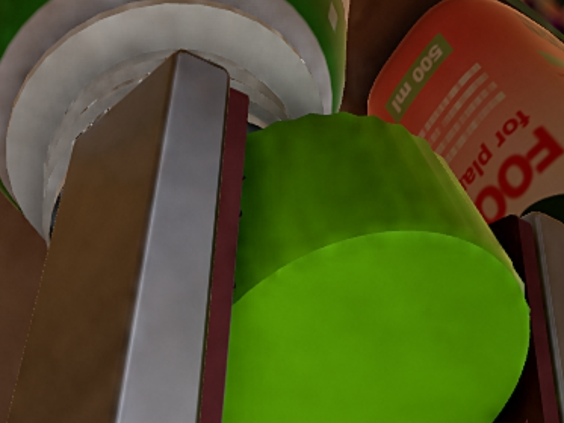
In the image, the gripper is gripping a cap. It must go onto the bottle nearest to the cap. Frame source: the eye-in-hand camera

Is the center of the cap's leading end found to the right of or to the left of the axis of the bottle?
Right
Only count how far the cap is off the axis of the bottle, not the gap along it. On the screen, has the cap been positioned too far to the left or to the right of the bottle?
It has been positioned too far to the right.
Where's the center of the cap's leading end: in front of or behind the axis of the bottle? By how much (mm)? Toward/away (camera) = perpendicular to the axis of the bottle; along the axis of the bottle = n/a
Behind, 4.3 mm
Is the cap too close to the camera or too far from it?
Too far
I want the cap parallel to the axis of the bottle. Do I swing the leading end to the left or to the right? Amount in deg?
Right, 3°
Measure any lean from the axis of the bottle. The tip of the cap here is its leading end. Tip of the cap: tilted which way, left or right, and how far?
3° to the left
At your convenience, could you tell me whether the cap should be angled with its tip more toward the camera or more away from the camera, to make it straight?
Away
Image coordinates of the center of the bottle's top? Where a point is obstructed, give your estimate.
[186, 230]
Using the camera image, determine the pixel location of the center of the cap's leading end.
[308, 255]
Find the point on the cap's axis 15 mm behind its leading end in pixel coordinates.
[359, 372]
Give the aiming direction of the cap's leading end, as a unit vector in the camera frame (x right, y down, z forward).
[-0.28, -0.41, 0.87]
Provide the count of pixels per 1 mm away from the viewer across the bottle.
8.7
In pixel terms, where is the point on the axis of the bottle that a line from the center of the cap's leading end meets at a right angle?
[190, 252]
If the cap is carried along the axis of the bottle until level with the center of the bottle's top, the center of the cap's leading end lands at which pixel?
[300, 233]
